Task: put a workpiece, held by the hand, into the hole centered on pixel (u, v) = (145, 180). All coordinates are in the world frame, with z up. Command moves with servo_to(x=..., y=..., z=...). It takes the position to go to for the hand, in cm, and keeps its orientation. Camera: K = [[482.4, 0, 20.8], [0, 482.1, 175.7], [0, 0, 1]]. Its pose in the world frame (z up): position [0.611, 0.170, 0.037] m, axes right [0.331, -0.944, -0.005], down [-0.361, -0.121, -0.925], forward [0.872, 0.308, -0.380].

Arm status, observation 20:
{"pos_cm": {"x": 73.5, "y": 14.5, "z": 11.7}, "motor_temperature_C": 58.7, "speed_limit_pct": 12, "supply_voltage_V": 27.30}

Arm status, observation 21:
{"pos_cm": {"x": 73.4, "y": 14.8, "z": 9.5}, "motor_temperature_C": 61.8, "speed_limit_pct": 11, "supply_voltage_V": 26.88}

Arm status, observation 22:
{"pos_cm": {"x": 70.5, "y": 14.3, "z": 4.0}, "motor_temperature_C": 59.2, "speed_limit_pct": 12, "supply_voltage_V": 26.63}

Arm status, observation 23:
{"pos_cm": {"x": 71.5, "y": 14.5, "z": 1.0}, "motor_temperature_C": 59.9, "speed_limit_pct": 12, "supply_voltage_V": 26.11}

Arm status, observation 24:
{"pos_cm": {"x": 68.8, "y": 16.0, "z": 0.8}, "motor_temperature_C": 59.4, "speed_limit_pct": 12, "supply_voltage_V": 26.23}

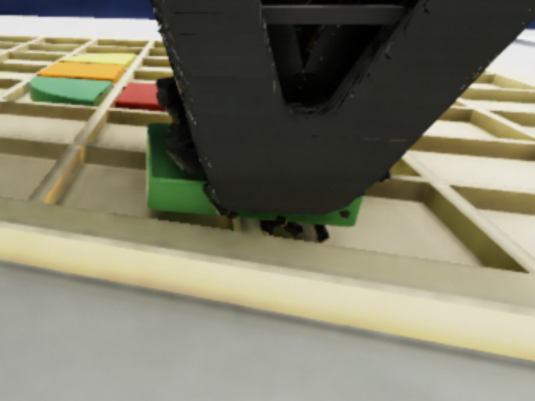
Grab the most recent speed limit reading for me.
12%

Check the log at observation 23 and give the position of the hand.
{"x": 71.5, "y": 14.5, "z": 1.0}
